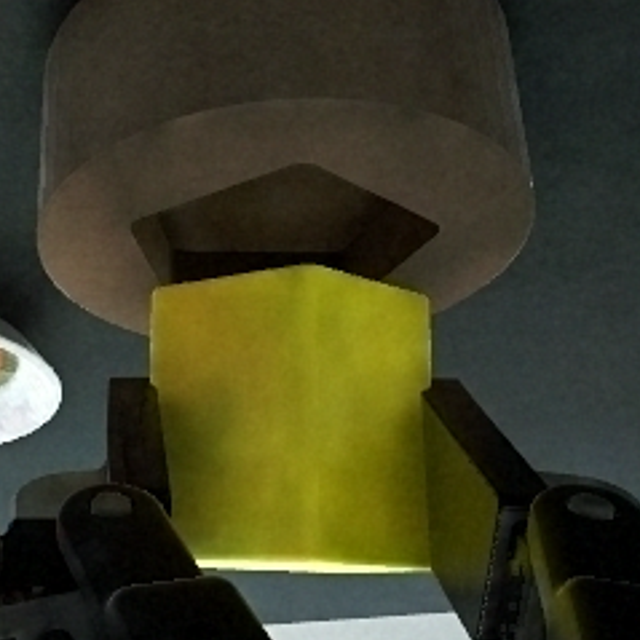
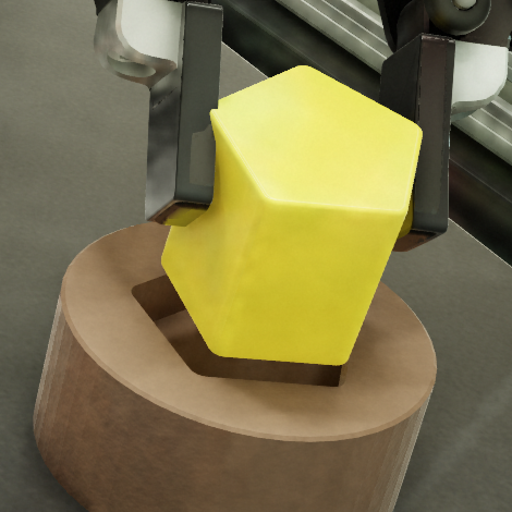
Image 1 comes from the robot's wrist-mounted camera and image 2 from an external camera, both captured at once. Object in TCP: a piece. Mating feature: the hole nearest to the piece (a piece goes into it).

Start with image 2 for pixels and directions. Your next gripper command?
Swing the piece's back end 3 deg to the left and 12 deg away from the viewer, pivoting on its leading end. Shift the piece 2 mm away from the viewer. Then push it straight in.
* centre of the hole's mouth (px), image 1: [277, 251]
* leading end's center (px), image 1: [283, 303]
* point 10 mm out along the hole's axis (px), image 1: [280, 309]
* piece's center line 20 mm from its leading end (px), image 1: [283, 433]
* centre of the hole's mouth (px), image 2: [250, 320]
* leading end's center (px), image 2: [266, 294]
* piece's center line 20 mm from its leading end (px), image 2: [293, 218]
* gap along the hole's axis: 8 mm
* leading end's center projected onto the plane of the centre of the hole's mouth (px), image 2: [257, 328]
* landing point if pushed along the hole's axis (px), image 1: [280, 258]
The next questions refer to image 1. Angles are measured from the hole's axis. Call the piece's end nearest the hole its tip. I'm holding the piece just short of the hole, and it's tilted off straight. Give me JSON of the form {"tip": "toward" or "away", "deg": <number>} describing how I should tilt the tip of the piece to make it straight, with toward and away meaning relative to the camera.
{"tip": "away", "deg": 12}
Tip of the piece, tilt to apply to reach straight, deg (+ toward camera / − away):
-12°
